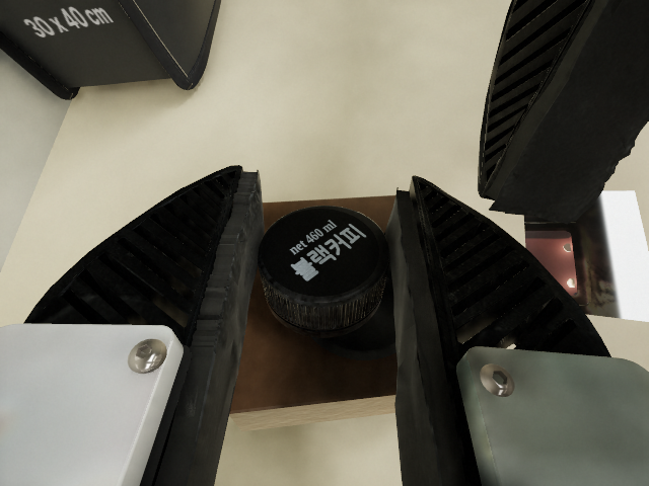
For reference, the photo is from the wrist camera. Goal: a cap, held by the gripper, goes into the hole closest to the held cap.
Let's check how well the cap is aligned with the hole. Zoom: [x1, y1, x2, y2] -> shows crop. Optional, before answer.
[160, 70, 540, 450]
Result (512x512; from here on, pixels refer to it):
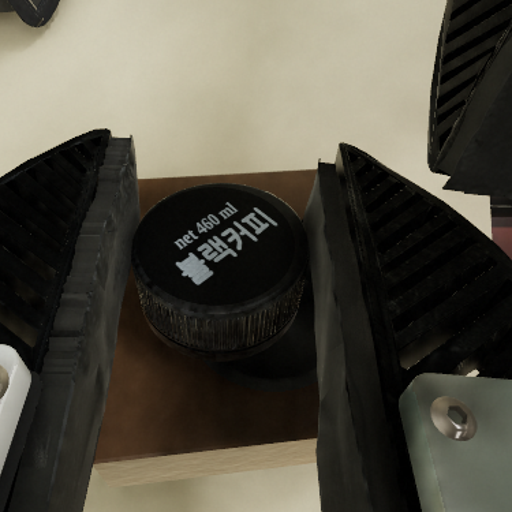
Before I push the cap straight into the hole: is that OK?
Not yet. Swing the cap's back end 2° right and 4° to the near side, pivoting on its leading end. Shift the cap 0.013 m right and 0.003 m to the far side. Then guide it straight in.
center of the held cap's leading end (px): [220, 290]
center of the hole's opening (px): [270, 304]
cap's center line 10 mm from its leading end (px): [221, 265]
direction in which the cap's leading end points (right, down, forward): [-0.01, 0.68, 0.73]
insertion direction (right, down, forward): [-0.03, 0.62, 0.78]
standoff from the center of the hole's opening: 0.007 m
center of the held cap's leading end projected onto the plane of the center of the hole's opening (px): [219, 304]
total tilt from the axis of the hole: 4°
